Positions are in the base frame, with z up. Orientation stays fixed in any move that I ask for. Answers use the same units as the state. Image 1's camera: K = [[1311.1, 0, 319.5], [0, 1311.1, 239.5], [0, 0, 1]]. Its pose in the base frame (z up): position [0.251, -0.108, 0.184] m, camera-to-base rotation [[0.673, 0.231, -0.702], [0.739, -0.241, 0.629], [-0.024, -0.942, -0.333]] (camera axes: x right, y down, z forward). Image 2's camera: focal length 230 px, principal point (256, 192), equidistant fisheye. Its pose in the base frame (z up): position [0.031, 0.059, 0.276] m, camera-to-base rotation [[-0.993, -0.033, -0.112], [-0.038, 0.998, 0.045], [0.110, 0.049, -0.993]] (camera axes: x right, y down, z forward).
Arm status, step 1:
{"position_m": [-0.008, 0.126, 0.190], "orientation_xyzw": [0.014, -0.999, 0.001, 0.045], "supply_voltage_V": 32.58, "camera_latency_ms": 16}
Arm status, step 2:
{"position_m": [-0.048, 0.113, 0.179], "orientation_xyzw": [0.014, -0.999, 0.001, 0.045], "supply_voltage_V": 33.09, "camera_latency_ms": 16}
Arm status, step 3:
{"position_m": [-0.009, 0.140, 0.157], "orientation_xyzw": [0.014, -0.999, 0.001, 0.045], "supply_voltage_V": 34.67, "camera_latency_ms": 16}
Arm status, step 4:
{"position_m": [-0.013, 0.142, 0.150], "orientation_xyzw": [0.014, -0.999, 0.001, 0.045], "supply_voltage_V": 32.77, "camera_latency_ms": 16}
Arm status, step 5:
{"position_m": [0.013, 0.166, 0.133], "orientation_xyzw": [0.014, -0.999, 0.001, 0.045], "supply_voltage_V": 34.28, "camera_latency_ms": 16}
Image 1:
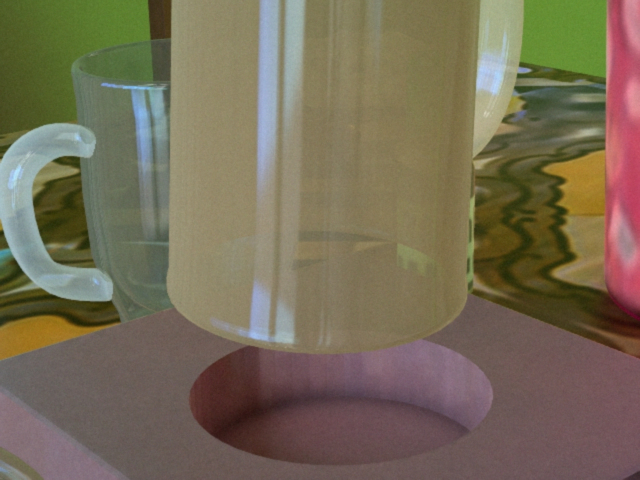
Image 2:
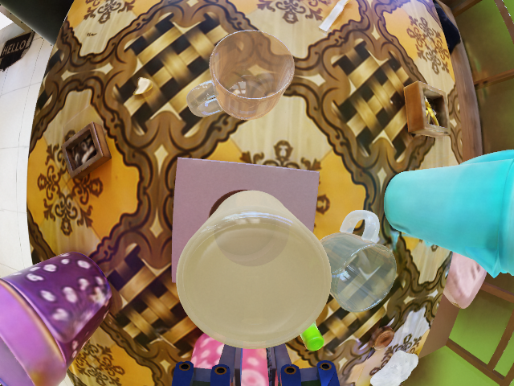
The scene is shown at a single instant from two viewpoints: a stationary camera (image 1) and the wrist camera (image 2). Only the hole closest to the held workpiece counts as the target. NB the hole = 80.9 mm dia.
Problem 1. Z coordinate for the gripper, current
0.133 m
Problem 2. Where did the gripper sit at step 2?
[-0.048, 0.113, 0.179]
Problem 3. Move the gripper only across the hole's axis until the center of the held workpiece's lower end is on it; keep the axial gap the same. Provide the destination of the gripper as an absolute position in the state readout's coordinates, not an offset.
[0.019, 0.168, 0.133]
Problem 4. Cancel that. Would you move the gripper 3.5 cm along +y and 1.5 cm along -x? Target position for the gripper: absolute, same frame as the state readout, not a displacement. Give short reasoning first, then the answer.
Now at [0.013, 0.166, 0.133]
Move by [-0.015, 0.035, 0.000]
x: 0.013 - 0.015 = -0.002
y: 0.166 + 0.035 = 0.201
z: 0.133 + 0.000 = 0.133
Answer: [-0.002, 0.201, 0.133]
